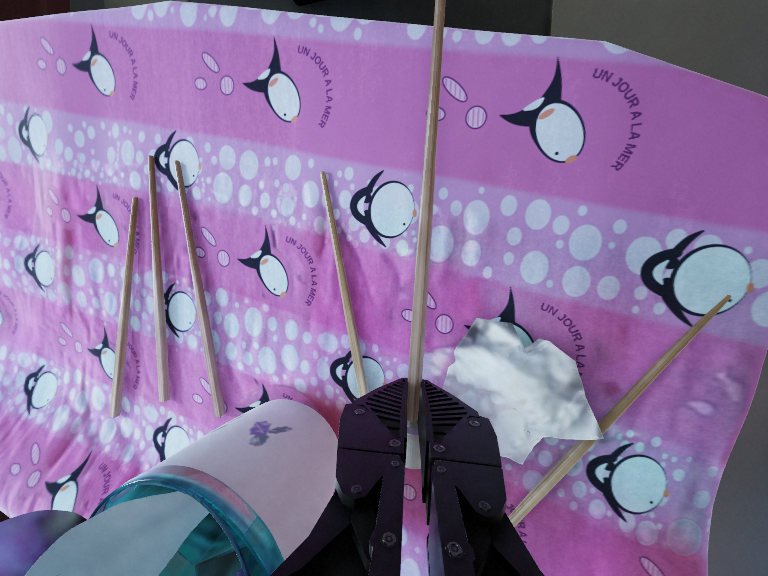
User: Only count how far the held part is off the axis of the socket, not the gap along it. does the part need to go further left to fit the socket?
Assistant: no
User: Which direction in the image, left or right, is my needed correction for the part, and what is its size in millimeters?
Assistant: Right, 2 mm
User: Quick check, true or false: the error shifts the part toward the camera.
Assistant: True
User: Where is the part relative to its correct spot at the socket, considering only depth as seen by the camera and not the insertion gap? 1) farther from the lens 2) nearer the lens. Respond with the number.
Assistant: 2
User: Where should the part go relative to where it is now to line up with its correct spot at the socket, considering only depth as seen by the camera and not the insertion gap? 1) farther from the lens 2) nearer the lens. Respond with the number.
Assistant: 1
